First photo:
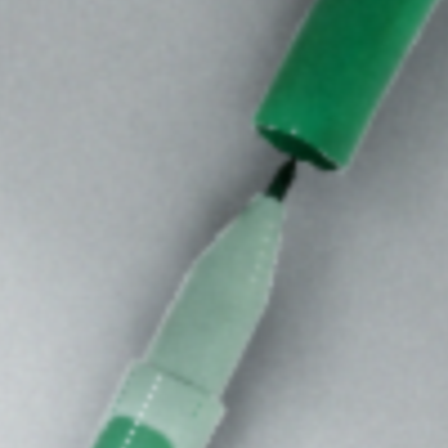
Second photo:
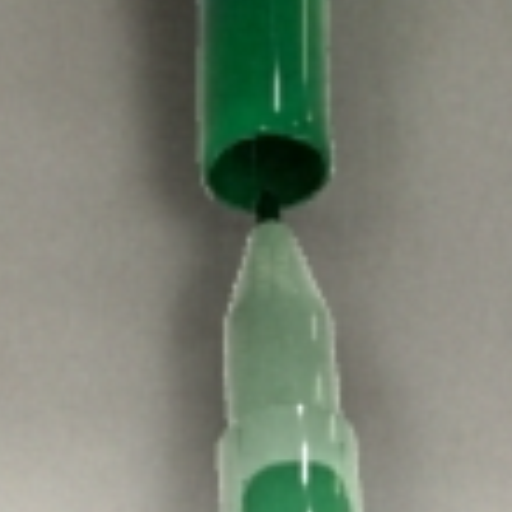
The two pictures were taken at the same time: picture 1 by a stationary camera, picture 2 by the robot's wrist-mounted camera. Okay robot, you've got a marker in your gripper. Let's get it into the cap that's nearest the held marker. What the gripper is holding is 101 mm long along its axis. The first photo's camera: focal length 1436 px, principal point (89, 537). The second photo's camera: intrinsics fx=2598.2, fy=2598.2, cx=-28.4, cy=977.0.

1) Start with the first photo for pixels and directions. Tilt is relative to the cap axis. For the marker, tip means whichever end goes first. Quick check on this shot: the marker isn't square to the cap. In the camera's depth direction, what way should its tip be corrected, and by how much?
Toward the camera, 3°
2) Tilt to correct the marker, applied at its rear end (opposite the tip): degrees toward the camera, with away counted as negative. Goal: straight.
-3°
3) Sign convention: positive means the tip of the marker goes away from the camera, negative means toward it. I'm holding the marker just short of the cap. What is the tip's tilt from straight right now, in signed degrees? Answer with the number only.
3
